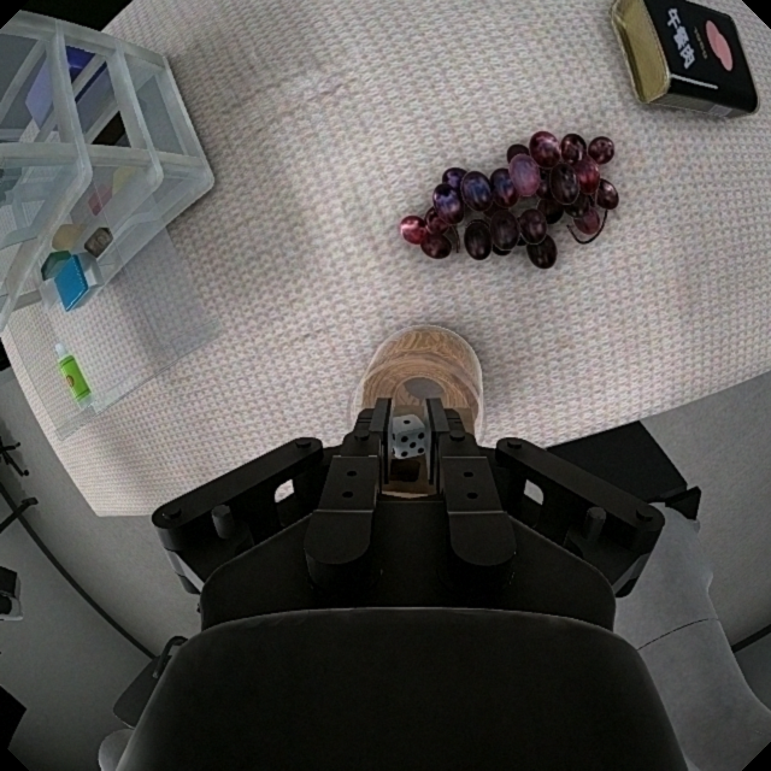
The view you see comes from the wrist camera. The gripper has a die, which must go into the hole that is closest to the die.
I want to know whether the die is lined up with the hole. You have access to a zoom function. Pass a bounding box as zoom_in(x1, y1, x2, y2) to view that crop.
zoom_in(350, 380, 480, 510)
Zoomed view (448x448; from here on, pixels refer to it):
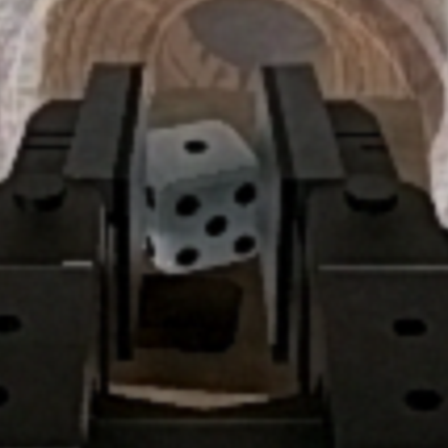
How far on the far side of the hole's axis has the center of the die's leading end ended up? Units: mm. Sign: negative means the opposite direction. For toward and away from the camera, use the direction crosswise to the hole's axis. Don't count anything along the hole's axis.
9.5
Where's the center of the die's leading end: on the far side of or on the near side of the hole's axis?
far side
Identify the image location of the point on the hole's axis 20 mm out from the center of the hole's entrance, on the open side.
[177, 182]
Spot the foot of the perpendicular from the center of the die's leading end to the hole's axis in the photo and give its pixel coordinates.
[177, 284]
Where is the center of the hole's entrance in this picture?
[177, 311]
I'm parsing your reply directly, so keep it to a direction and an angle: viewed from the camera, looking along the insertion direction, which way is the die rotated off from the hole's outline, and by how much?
counterclockwise 27.5°
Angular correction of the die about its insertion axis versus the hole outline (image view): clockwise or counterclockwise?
clockwise
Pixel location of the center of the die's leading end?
[195, 243]
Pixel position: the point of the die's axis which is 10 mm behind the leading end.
[195, 181]
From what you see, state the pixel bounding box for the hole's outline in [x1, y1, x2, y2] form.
[106, 272, 244, 354]
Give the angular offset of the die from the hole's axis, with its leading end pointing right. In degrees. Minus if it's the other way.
-0.2
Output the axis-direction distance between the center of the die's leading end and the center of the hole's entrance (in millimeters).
4.5
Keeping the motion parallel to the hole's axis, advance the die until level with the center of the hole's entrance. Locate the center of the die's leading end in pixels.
[194, 269]
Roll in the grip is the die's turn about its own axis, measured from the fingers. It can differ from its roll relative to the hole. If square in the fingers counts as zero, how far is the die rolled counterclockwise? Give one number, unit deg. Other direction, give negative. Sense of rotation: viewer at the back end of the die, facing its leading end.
20.7
